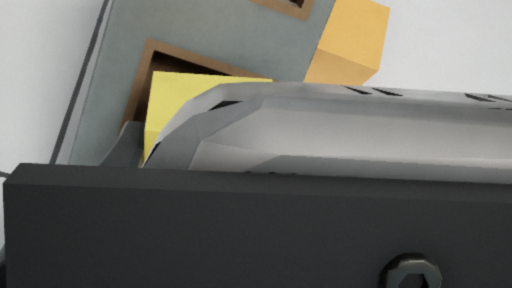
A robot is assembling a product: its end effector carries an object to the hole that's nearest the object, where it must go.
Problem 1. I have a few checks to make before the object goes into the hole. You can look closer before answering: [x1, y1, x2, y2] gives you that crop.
[60, 0, 340, 280]
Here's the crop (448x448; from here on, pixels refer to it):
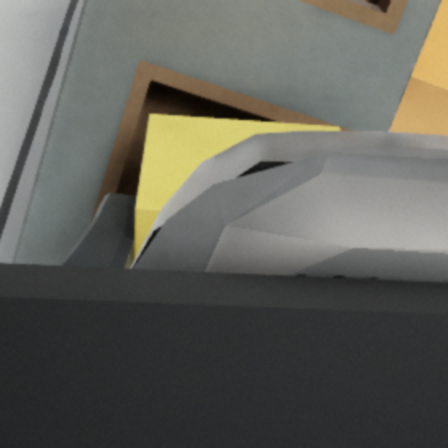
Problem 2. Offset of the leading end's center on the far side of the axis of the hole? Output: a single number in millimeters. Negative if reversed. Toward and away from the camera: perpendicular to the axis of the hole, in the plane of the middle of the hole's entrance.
-3.7
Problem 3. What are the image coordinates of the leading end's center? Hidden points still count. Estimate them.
(238, 203)
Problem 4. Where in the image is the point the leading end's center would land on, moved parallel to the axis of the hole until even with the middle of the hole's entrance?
(237, 183)
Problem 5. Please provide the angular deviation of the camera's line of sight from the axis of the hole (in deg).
20°
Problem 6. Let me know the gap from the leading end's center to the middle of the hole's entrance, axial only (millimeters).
13.2 mm
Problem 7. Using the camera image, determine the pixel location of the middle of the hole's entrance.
(215, 199)
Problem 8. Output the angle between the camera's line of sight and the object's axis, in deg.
29°
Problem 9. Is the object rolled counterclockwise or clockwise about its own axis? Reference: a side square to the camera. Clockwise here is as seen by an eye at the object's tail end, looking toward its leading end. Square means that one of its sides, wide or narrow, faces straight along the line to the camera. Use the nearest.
Clockwise
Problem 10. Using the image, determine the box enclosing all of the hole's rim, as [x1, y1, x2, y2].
[96, 79, 336, 306]
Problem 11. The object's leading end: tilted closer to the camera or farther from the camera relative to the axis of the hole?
Closer
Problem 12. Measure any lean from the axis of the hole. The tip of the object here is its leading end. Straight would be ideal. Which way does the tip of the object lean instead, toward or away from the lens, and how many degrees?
Toward the lens, 8°
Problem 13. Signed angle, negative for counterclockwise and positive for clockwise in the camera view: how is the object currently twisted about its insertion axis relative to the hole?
-14°
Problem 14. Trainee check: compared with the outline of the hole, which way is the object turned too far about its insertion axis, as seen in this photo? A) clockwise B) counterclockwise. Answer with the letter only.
B
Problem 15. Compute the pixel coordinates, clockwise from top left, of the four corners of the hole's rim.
(150, 79), (336, 141), (273, 306), (96, 256)
